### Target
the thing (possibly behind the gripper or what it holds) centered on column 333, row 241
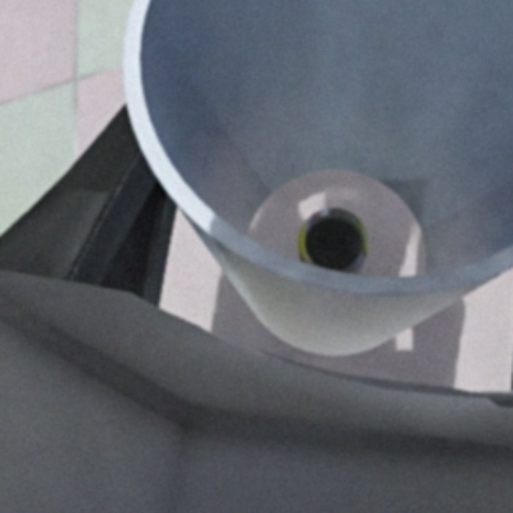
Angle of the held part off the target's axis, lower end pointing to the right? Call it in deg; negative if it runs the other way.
-0.5
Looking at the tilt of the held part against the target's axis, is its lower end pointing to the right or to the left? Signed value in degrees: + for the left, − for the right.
0.5
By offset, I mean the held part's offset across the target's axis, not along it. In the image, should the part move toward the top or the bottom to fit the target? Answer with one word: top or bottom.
top
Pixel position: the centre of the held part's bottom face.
(335, 257)
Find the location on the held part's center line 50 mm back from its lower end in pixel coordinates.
(344, 215)
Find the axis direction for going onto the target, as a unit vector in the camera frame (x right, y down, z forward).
[-0.10, 0.24, 0.97]
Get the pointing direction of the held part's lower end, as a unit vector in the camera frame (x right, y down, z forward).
[-0.11, 0.24, 0.96]
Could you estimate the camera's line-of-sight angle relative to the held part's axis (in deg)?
11.4°
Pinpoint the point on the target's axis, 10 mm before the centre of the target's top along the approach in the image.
(334, 234)
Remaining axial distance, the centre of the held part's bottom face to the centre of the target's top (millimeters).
Unclear from nearly end-on: roughly 0 to 17 mm. A look from the side would help.
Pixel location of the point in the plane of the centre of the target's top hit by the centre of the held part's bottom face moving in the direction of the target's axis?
(334, 262)
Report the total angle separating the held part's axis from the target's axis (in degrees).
0.5°
